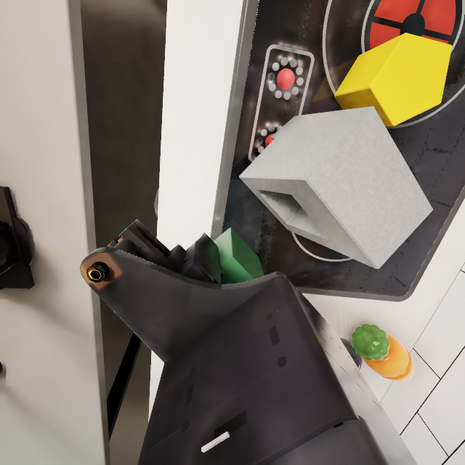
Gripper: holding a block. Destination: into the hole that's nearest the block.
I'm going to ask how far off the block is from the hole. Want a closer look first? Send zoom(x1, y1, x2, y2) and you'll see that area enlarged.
zoom(160, 120, 380, 340)
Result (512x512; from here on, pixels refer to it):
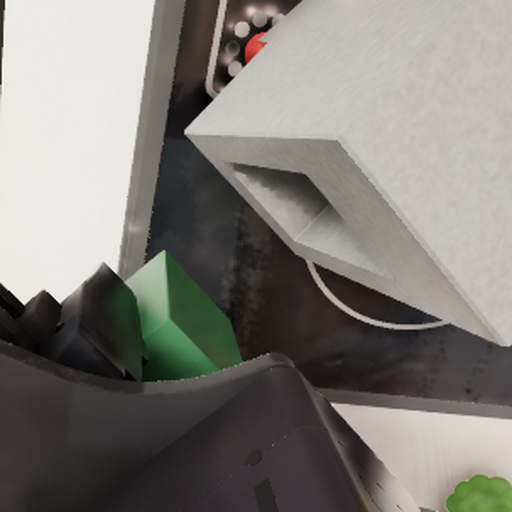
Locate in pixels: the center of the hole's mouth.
[298, 214]
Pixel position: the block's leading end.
[205, 319]
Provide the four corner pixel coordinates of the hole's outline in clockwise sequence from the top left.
[221, 160], [305, 173], [397, 282], [294, 241]
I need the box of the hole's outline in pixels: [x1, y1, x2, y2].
[221, 160, 397, 282]
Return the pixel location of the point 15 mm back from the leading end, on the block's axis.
[153, 359]
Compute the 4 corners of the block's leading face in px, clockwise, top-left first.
[164, 248], [230, 320], [257, 409], [169, 317]
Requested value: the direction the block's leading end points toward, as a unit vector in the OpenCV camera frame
[0.76, -0.62, -0.20]
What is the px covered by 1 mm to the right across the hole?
4.5
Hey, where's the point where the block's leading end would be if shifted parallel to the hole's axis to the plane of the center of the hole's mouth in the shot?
[304, 213]
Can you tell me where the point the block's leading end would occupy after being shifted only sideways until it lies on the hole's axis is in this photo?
[203, 316]
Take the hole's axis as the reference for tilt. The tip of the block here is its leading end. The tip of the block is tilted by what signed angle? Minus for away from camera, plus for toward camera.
+12°
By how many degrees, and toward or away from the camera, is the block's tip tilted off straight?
12 degrees, toward the camera.
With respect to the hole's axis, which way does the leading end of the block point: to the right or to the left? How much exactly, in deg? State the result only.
Right, 9°
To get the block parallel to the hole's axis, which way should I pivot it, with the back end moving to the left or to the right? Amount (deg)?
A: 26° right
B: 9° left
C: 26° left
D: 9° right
D
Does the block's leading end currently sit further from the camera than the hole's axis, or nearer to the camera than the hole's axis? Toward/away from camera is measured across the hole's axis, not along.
Nearer
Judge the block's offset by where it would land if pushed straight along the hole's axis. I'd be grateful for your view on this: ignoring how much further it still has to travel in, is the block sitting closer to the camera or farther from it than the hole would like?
closer
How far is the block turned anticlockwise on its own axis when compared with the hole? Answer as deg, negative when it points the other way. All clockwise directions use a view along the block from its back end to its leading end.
+4
